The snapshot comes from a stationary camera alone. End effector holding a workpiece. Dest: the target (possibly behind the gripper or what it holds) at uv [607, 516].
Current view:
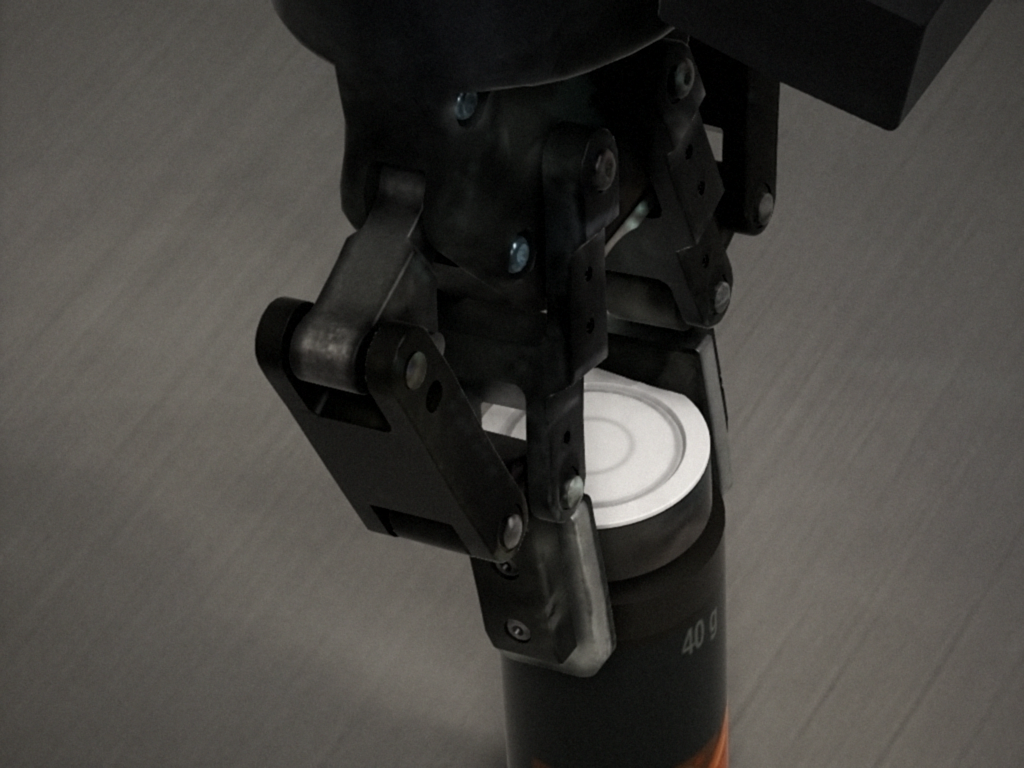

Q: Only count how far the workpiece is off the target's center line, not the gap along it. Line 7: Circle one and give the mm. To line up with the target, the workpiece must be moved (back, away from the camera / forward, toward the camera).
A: Forward, toward the camera, 1 mm

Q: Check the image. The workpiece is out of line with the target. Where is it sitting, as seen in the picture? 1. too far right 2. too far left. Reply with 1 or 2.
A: 2

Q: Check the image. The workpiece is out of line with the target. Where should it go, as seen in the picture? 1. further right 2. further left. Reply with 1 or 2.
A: 1

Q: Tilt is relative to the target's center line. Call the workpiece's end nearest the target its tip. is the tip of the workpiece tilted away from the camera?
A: no

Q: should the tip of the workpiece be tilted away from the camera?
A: yes

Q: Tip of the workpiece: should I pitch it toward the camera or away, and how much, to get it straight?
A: Away, 4.8°
